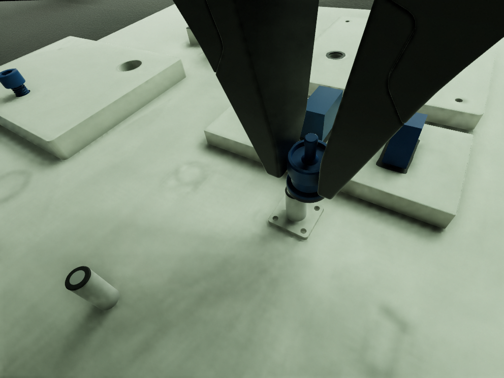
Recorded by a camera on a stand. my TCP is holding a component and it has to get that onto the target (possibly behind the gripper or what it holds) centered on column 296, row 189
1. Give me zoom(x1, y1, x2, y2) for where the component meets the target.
zoom(240, 100, 400, 260)
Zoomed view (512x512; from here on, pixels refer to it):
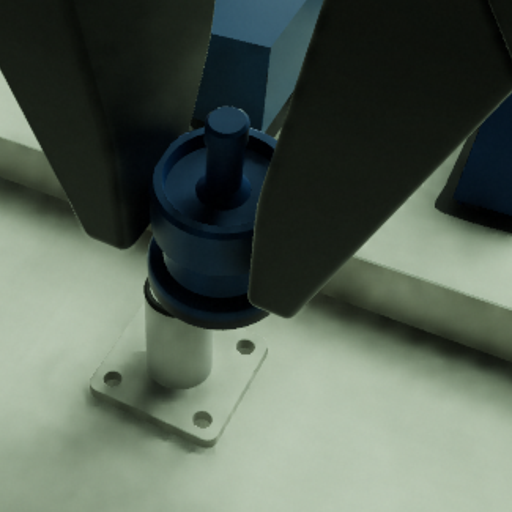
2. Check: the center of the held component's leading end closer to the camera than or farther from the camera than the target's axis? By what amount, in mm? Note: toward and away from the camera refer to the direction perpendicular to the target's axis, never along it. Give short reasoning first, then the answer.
Leading end at (218, 272), target at (180, 286)
Gap along the axis ≈ 8.6 mm
Pushed straight on, it lands at (214, 324)
Its miss has a component of 35.7 px closer to the camera
Scale that way ≈ 6.87 px/mm
Offset = 35.7 / 6.87 = 5.2 mm
Answer: 5.2 mm closer
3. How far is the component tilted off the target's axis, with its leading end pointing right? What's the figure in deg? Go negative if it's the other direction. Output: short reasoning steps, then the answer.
Leading end at (218, 272)
20 mm back along its center line: (226, 138)
If it were straight, that would be at (229, 115)
The difference has a component of 2.6 px left
At about 12.15 px/mm, that's 2.6 / 12.15 = 0.2 mm
Its rear end leans asin(0.2 / 20) = 1° that way, so its leading end points right
Answer: +1
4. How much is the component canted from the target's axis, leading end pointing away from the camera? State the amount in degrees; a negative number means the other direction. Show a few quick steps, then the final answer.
Leading end at (218, 272)
20 mm back along its center line: (226, 138)
If it were straight, that would be at (229, 115)
The difference has a component of 20.9 px closer to the camera
At about 7.58 px/mm, that's 20.9 / 7.58 = 2.8 mm
Its rear end leans asin(2.8 / 20) = 8° that way, so its leading end points farther from the camera
Answer: +8
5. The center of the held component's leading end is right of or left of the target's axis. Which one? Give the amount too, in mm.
4.0 mm right
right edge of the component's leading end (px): (291, 274)
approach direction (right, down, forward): [0.11, 0.65, 0.75]
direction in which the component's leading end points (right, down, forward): [0.14, 0.55, 0.83]
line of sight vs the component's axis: 34°
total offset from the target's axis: 6.5 mm
